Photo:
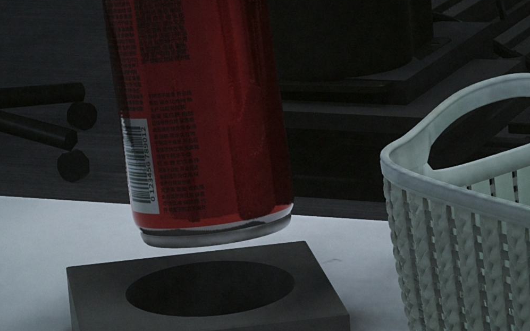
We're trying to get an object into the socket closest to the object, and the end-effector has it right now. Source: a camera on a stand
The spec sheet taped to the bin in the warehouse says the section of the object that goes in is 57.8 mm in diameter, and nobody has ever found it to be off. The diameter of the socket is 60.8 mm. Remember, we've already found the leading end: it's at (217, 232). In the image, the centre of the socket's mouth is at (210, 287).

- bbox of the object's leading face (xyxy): [142, 217, 291, 249]
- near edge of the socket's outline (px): (212, 316)
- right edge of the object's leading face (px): (291, 223)
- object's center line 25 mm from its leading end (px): (208, 163)
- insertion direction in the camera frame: [0.06, 0.96, 0.27]
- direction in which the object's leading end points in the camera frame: [0.12, 0.98, 0.14]
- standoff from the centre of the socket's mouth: 20.9 mm
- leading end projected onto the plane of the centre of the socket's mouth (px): (221, 288)
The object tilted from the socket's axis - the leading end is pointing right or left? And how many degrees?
3.1° right
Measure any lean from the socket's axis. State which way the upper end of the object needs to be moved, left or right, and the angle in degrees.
Right, 3.1 degrees
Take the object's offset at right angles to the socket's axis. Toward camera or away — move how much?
1.7 mm away from the camera.
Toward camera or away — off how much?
1.7 mm toward the camera.
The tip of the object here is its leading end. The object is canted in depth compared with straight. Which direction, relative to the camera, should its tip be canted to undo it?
Away from the camera
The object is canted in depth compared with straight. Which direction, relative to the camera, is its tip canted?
Toward the camera
